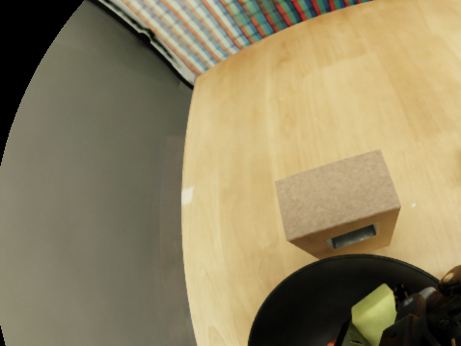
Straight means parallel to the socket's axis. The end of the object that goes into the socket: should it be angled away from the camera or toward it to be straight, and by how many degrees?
Away from the camera, 14.3°
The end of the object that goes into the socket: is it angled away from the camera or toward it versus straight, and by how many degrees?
Toward the camera, 14.3°
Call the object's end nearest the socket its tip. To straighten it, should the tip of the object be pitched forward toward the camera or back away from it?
The tip should be pitched back away from the camera.
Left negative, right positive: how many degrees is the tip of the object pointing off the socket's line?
-23.7°
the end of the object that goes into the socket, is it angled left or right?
left
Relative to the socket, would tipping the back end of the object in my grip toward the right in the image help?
No
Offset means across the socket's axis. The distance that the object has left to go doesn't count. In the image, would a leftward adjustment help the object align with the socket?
No
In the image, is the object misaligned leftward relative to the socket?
Yes
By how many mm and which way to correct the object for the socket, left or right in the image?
1.5 mm right
